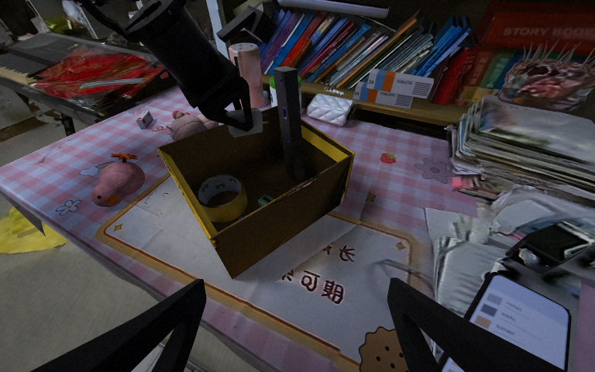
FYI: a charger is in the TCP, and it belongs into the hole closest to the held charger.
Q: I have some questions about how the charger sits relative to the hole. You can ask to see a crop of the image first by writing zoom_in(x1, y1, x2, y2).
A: zoom_in(210, 70, 310, 170)
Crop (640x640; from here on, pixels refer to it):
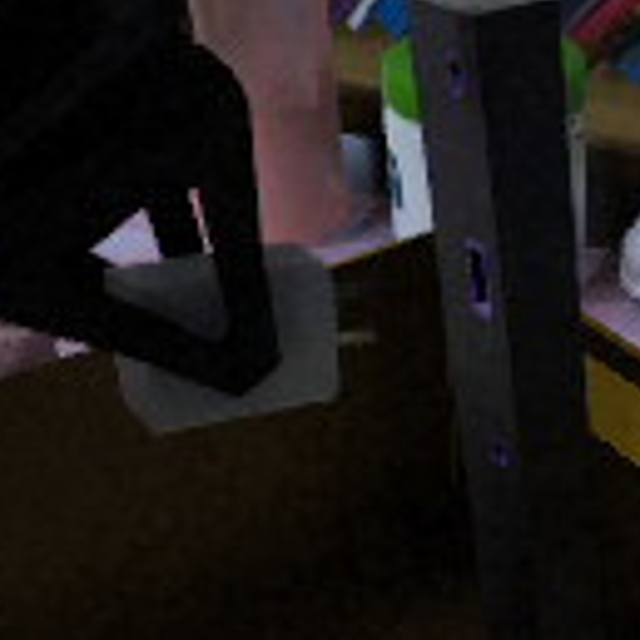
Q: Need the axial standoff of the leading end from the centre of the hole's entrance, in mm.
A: 29.4
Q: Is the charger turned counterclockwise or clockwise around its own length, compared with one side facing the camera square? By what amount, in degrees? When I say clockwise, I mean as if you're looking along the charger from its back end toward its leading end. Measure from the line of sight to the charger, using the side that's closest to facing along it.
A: Hard to tell from this view: probably between 56 degrees clockwise and 15 degrees clockwise. I'd look again from closer, or from another side.
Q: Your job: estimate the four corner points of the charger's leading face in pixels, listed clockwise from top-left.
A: [365, 280], [376, 287], [377, 341], [367, 333]
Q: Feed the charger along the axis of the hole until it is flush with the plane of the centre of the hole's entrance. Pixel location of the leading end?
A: [471, 282]
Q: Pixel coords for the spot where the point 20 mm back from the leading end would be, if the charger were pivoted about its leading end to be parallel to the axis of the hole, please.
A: [300, 331]
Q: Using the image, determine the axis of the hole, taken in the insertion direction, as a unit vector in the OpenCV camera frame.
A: [0.86, -0.37, 0.35]
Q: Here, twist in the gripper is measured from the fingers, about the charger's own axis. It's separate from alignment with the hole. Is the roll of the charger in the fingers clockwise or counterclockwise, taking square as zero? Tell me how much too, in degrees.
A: Can't tell exactly from this view: probably between 5 degrees clockwise and 36 degrees counterclockwise. A closer look or another angle would help.
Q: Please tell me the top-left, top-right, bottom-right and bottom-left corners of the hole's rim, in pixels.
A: [467, 244], [482, 253], [489, 314], [475, 304]
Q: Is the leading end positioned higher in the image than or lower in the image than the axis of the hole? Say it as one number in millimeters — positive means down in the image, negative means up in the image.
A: 0.1
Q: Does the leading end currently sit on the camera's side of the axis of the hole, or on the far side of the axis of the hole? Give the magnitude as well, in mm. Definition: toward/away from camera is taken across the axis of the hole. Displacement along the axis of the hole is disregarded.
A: Can't tell exactly from this view: probably between 2.0 mm to the camera's side and 11.0 mm to the far side. A closer look or another angle would help.
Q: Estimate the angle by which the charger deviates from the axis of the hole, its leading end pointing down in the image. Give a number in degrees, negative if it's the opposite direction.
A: 6
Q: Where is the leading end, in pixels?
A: [371, 310]
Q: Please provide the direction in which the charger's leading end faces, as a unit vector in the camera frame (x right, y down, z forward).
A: [0.84, -0.29, 0.46]
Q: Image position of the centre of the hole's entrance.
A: [478, 279]
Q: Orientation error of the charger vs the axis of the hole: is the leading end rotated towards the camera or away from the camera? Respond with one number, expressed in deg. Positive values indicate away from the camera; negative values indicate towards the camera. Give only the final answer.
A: 5
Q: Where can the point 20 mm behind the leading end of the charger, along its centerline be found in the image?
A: [300, 323]
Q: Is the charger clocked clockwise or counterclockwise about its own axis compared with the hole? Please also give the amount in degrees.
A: Unclear from this view: somewhere between 18 degrees clockwise and 23 degrees counterclockwise. A closer look or another angle would help.
